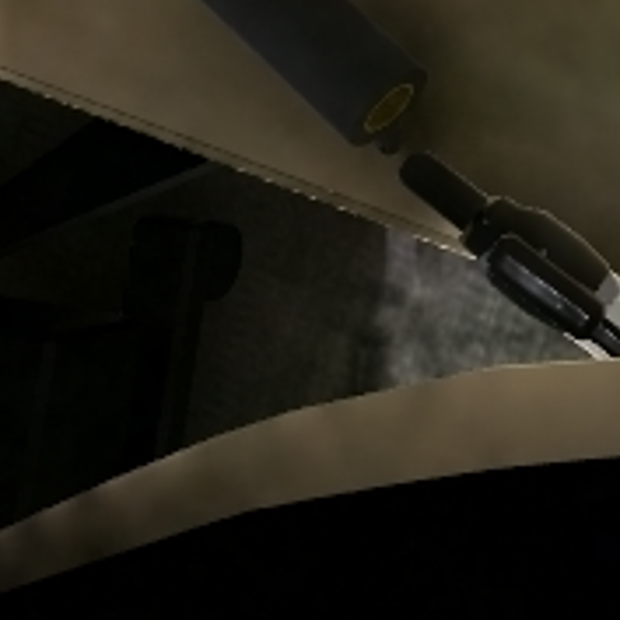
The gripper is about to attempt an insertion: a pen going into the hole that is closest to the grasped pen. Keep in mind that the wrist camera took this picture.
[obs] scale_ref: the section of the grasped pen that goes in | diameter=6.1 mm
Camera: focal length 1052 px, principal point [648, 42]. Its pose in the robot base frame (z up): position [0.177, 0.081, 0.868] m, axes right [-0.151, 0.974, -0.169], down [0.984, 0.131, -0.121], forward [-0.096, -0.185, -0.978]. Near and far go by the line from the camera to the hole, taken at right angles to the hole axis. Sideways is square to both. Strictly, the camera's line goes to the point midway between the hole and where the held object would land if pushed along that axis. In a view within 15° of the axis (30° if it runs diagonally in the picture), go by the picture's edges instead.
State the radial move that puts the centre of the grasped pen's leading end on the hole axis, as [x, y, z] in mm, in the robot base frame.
[-2.7, 1.7, -3.0]
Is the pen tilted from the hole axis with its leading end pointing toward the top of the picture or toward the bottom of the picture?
down
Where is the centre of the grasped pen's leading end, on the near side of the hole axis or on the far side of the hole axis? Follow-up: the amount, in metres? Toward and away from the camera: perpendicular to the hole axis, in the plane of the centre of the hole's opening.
near side, 0.0022 m
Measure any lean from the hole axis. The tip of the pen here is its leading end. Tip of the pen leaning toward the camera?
Yes
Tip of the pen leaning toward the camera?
Yes
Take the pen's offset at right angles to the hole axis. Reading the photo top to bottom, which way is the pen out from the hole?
Toward the bottom
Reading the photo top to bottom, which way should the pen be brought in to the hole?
Toward the top
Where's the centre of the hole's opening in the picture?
[389, 107]
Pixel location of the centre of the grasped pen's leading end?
[406, 161]
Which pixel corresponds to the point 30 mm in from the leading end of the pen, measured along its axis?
[572, 289]
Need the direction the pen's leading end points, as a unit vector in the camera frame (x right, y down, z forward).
[-0.80, -0.59, 0.08]
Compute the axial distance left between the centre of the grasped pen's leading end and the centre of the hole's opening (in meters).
0.0084 m
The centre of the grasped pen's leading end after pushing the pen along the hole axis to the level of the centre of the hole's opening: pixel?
[366, 123]
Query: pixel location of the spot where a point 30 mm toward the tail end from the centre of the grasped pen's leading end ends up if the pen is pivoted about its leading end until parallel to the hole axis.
[557, 305]
